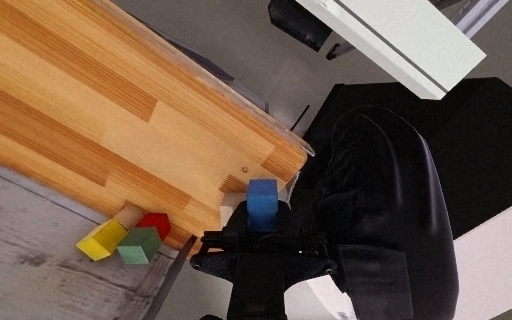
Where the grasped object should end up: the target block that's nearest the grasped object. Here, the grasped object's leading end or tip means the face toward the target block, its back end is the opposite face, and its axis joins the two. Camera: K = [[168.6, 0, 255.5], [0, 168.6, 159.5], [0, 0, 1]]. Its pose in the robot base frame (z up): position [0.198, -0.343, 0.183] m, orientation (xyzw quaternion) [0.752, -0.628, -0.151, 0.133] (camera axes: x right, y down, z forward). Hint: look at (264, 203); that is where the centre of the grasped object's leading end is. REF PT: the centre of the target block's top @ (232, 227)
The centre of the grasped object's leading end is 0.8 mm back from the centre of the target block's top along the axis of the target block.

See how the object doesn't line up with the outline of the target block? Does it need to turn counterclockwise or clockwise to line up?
clockwise
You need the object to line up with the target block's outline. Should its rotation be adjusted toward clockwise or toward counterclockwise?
It should be adjusted toward clockwise.
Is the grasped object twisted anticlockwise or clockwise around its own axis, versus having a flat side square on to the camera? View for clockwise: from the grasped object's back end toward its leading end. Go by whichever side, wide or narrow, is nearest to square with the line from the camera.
Anticlockwise
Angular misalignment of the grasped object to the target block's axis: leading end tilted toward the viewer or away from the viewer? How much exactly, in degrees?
0°
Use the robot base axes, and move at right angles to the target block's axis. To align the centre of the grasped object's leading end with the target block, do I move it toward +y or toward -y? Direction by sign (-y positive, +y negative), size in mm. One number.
-30.7
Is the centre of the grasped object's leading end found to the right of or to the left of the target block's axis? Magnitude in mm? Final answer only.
Right, 31.9 mm
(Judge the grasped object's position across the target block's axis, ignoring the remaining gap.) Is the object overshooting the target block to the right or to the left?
right
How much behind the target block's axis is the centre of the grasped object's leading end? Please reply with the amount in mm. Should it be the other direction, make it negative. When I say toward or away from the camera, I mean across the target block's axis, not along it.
-42.9
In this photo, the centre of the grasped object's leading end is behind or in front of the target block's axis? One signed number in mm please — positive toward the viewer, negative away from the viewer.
42.9
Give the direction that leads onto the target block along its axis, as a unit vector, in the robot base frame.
[0.00, 0.00, -1.00]
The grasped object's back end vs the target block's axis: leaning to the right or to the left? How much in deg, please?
Left, 1°
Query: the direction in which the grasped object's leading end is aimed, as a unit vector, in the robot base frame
[-0.01, -0.01, -1.00]
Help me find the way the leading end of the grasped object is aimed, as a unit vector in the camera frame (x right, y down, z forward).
[0.07, -0.38, 0.92]
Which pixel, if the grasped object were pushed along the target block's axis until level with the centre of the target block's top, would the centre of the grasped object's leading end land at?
(264, 202)
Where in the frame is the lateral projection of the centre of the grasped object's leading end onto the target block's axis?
(232, 227)
